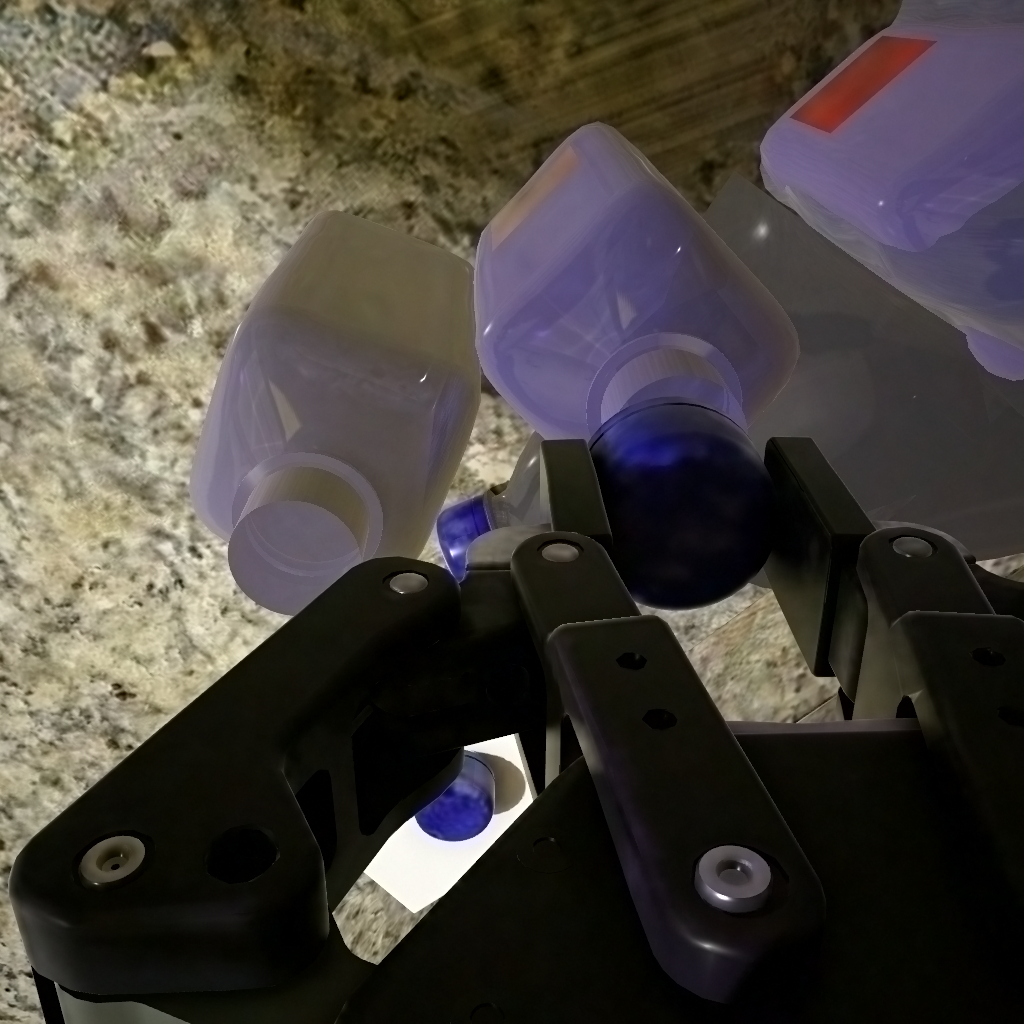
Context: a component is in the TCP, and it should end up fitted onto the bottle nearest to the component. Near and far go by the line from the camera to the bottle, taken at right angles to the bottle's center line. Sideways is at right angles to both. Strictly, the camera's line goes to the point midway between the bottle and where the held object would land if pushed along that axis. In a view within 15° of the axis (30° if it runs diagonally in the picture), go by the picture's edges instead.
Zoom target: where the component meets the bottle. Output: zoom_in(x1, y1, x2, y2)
zoom_in(460, 200, 860, 600)
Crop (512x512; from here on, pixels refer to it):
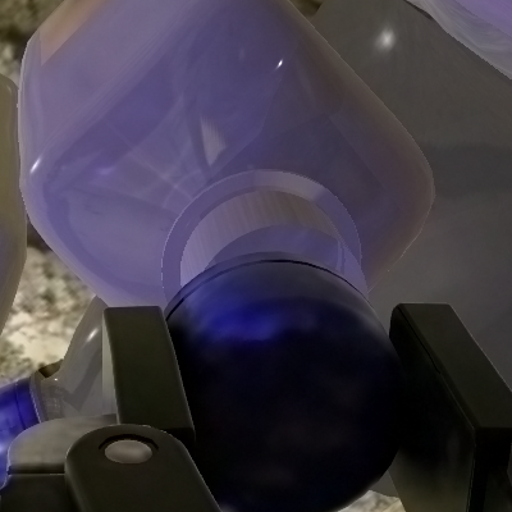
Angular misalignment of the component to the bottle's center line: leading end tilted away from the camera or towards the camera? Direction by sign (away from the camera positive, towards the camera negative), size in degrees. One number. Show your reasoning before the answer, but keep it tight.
If it were straight, the component would be seen about 27° from end-on
It's seen about 26° from end-on
Its rear end leans 27 - 26 = 1° towards the camera, so its leading end points away from the camera
Final answer: 1
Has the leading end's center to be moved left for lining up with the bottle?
no
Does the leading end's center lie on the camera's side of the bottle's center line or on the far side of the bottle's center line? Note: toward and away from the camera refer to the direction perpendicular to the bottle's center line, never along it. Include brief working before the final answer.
Leading end at [263, 361], bottle at [279, 309]
Gap along the axis ≈ 22.1 mm
Pushed straight on, it lands at [239, 297]
Its miss has a component of 26.1 px towards the camera
Scale that way ≈ 6.23 px/mm
Offset = 26.1 / 6.23 = 4.2 mm
Final answer: camera's side
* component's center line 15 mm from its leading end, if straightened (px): [284, 414]
